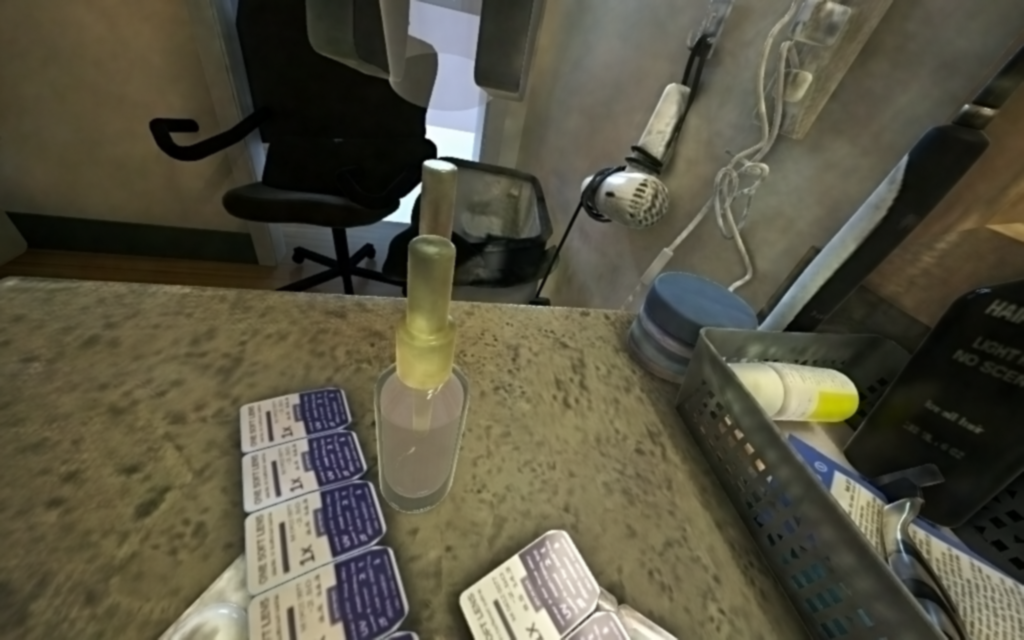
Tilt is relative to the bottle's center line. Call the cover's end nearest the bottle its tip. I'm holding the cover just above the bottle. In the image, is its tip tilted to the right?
Yes

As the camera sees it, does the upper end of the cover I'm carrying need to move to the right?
Yes

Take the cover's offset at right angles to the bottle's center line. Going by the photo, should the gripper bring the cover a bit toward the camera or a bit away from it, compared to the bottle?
A bit toward the camera, 2.6 mm.

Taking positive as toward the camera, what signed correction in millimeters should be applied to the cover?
+2.6 mm

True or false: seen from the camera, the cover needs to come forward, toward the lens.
True

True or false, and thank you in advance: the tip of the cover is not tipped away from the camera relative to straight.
False
